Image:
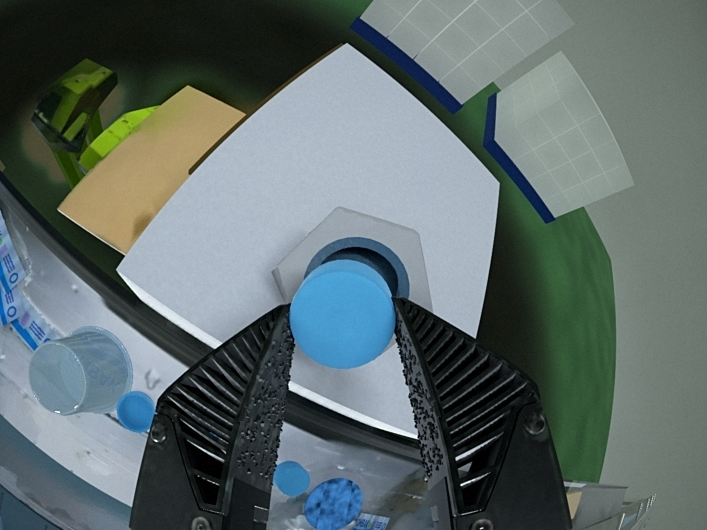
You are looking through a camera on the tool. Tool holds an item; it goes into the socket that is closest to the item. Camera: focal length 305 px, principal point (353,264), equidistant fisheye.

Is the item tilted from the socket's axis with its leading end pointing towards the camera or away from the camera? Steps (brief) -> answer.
Leading end at (344,307)
10 mm back along its center line: (342,317)
If it were straight, that would be at (341,318)
The difference has a component of 2.0 px towards the camera
At about 2.89 px/mm, that's 2.0 / 2.89 = 0.7 mm
Its back end leans asin(0.7 / 10) = 4° that way, so its leading end points away from the camera
=> away
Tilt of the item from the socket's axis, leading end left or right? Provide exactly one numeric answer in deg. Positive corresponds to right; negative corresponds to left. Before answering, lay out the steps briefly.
Leading end at (344,307)
10 mm back along its center line: (342,317)
If it were straight, that would be at (341,318)
The difference has a component of 0.5 px right
At about 3.17 px/mm, that's 0.5 / 3.17 = 0.2 mm
Its back end leans asin(0.2 / 10) = 1° that way, so its leading end points left
=> -1
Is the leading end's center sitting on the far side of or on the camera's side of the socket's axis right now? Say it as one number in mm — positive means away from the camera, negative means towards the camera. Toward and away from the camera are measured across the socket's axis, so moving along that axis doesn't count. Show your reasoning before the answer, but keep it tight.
Leading end at (344,307), socket at (355,290)
Gap along the axis ≈ 28.9 mm
Pushed straight in, it lands at (350,283)
Its miss has a component of 5.6 px towards the camera
Scale that way ≈ 2.17 px/mm
Offset = 5.6 / 2.17 = 2.6 mm
=> -2.6
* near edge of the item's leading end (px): (353,260)
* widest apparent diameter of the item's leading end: 96 px
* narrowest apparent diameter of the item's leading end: 90 px
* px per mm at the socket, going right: 2.3
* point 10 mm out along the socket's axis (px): (354,297)
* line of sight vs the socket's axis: 18°
